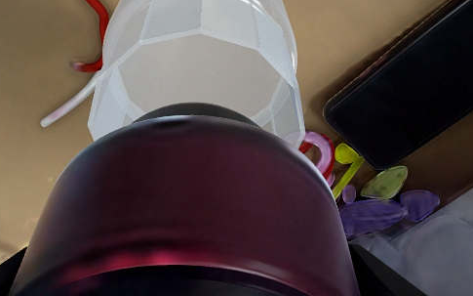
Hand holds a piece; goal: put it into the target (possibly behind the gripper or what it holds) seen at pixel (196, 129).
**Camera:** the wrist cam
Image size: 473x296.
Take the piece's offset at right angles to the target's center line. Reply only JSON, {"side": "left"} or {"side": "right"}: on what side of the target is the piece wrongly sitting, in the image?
{"side": "right"}

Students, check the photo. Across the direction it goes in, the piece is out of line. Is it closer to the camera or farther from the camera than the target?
Farther

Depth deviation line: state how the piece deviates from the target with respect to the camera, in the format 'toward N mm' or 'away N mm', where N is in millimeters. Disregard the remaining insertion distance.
away 9.0 mm

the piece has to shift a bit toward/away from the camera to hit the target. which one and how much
toward, 9.0 mm
